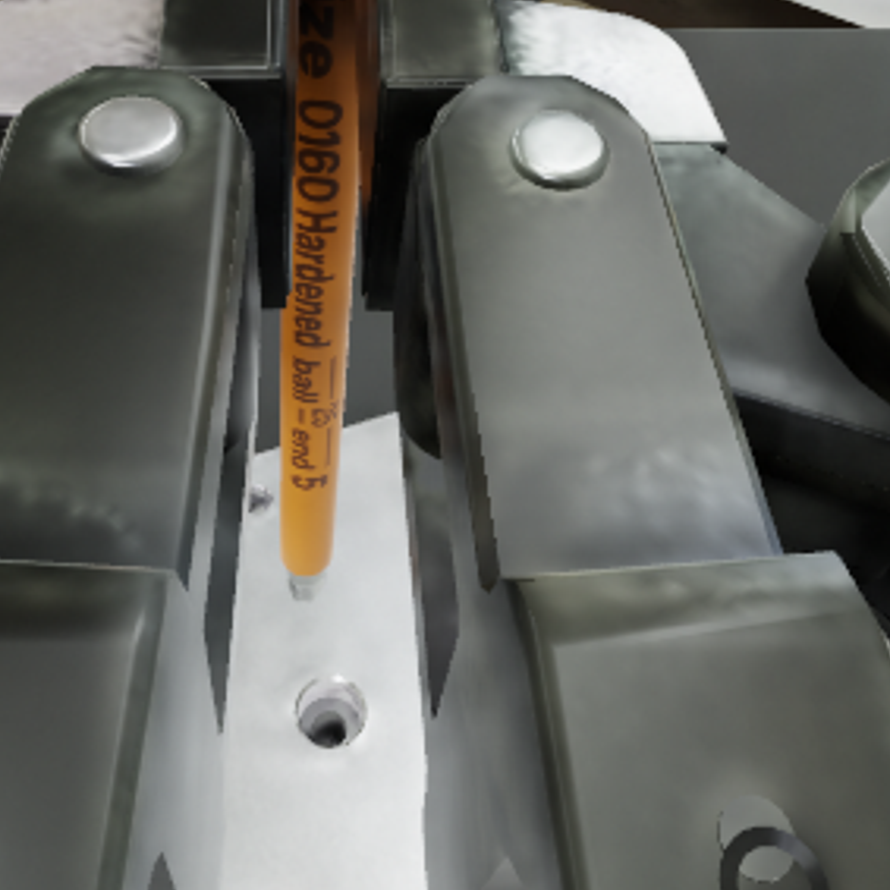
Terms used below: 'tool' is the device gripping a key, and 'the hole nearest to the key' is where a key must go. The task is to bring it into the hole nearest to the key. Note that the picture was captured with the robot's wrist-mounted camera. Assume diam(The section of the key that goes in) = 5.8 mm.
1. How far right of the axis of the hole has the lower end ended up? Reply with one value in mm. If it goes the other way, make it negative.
-5.2
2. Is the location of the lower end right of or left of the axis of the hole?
left
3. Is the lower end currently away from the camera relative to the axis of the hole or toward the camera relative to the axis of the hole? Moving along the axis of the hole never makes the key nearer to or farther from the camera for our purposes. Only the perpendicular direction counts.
toward
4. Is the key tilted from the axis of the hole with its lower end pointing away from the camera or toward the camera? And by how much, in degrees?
away, 5°
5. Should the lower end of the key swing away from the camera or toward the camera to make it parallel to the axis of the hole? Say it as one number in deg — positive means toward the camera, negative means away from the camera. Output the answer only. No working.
5
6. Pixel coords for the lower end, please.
(305, 589)
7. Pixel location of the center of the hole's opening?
(330, 711)
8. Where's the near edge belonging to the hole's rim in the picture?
(329, 745)
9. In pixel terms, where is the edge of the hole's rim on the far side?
(332, 678)
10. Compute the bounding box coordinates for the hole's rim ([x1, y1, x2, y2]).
[297, 678, 363, 745]
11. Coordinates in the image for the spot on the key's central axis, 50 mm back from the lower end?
(311, 391)
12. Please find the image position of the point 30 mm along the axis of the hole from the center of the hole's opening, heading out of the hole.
(337, 619)
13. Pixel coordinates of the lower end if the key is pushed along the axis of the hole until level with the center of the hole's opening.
(299, 739)
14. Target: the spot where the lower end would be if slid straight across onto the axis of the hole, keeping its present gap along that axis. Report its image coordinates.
(341, 561)
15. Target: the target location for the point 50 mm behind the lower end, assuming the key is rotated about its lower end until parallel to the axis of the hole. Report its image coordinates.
(314, 362)
